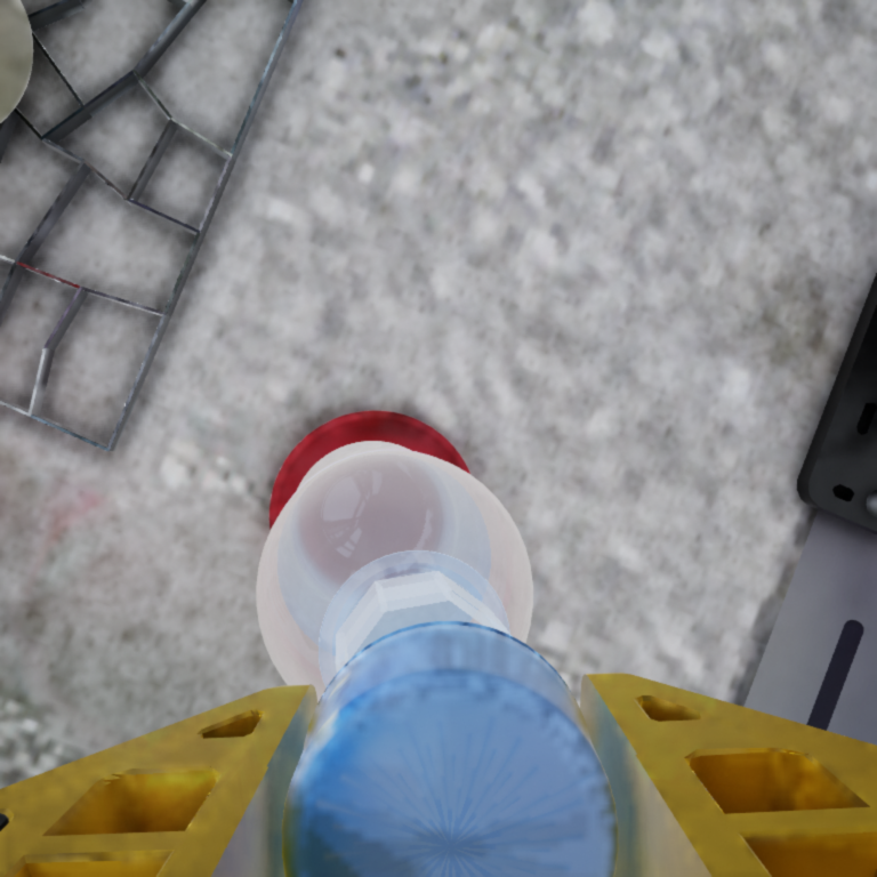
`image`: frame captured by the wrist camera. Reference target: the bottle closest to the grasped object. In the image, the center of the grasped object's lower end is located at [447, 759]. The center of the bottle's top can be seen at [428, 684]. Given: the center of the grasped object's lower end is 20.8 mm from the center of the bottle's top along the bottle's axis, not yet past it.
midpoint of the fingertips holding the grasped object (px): [445, 712]
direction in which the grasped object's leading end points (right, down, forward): [0.00, 0.01, 1.00]
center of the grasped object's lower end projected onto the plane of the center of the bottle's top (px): [427, 697]

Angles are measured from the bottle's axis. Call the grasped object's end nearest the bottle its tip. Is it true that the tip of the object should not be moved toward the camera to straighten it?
No

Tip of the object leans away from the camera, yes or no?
Yes

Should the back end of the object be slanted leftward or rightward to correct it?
It should be slanted rightward.

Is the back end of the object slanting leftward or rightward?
It slants leftward.

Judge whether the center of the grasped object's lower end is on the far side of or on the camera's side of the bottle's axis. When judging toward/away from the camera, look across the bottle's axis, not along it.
far side
